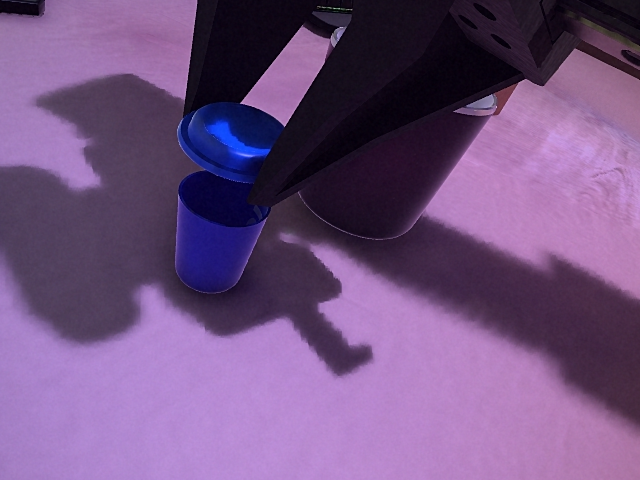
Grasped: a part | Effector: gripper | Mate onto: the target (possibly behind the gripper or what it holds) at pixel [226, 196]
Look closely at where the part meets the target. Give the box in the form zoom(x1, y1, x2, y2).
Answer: zoom(140, 60, 360, 280)
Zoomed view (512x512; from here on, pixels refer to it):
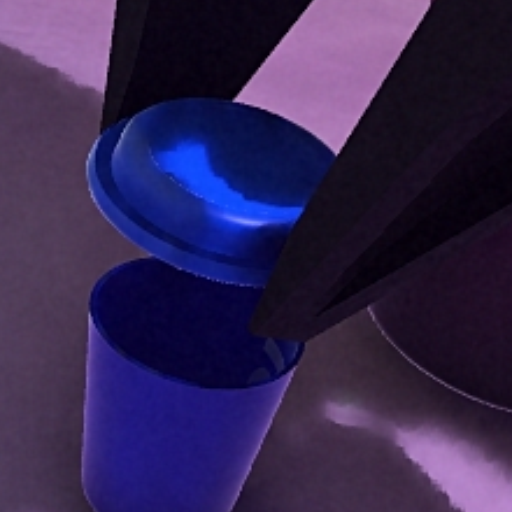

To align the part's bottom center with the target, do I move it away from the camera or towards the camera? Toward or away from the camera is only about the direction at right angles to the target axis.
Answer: towards

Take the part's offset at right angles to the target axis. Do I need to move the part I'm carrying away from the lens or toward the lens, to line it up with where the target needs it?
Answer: I need to move it toward the lens.

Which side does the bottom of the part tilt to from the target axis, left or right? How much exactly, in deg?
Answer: 1° right

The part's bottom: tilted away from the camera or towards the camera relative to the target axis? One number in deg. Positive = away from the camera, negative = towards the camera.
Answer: +4

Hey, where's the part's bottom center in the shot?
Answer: [232, 201]

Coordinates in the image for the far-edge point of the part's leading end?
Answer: [248, 132]

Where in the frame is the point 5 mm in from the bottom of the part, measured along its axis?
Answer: [239, 170]

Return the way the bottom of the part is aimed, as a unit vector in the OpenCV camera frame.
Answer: [-0.31, 0.69, 0.65]

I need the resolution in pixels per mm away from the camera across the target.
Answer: 4.1

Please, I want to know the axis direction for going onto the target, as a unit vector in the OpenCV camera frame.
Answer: [-0.32, 0.73, 0.60]

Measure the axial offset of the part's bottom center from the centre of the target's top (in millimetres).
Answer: 17.8

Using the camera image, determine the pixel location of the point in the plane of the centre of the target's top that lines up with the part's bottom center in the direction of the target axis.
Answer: [206, 305]

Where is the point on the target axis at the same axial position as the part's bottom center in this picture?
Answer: [226, 213]
